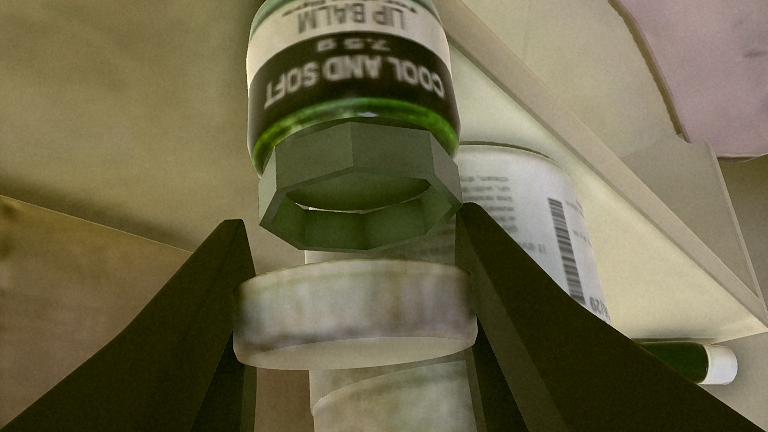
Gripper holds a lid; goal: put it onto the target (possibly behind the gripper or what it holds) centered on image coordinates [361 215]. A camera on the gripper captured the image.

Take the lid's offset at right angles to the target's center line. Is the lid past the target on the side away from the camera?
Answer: Yes
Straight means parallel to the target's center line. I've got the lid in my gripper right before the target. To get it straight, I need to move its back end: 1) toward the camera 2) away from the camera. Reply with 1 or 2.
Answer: 1
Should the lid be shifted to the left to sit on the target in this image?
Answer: No
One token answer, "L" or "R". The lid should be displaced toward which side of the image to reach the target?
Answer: R
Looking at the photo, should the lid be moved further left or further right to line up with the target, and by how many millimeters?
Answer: Further right, 1.9 mm
